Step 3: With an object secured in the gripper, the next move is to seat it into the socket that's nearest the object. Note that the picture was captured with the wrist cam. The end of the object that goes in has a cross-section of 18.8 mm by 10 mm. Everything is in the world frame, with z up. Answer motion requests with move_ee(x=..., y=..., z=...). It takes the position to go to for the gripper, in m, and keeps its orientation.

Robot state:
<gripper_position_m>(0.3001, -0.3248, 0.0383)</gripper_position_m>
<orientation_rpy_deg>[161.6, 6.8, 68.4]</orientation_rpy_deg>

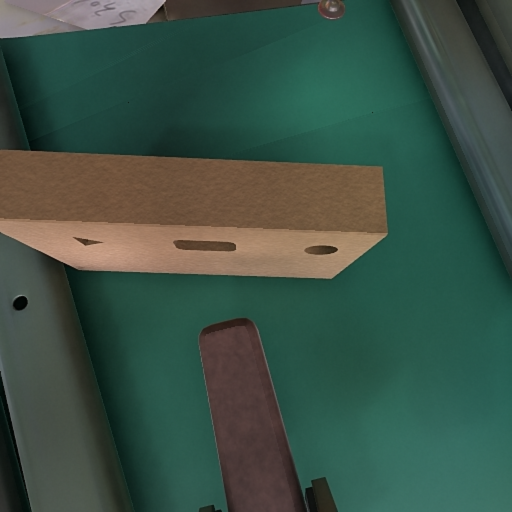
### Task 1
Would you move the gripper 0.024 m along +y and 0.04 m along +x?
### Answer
move_ee(x=0.3401, y=-0.3008, z=0.0383)
